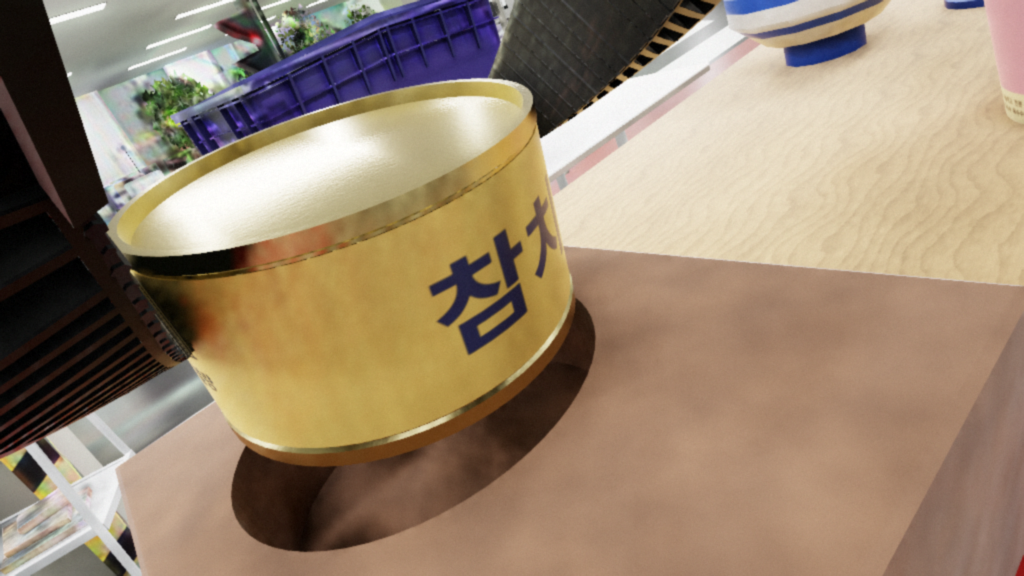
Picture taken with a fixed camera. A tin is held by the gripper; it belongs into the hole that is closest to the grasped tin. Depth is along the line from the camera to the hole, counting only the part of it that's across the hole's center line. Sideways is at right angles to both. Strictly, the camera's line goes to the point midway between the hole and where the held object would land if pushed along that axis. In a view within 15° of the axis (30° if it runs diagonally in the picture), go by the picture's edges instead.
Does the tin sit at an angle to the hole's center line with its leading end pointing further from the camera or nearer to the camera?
Further
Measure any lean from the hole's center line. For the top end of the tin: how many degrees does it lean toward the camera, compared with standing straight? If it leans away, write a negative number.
+8°
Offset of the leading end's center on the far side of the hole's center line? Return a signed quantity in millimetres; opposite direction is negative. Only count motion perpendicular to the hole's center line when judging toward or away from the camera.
11.1
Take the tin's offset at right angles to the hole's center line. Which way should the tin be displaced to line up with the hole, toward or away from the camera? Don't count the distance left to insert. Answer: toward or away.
toward
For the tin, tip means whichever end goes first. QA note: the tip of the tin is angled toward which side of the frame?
Left
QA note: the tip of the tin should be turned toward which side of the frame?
Right
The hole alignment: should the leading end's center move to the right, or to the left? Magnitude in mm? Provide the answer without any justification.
Left, 3.8 mm
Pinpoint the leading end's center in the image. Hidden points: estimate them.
(401, 326)
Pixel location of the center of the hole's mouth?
(412, 385)
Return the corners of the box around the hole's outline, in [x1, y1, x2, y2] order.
[231, 282, 594, 551]
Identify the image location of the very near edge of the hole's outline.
(470, 497)
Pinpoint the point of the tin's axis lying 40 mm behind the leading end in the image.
(328, 147)
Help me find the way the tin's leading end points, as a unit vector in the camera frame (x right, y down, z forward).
[0.23, 0.83, 0.51]
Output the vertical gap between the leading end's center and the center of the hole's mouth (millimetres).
7.6 mm
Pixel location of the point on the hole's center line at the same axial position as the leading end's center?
(395, 355)
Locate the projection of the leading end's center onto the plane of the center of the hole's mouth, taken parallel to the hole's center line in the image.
(416, 354)
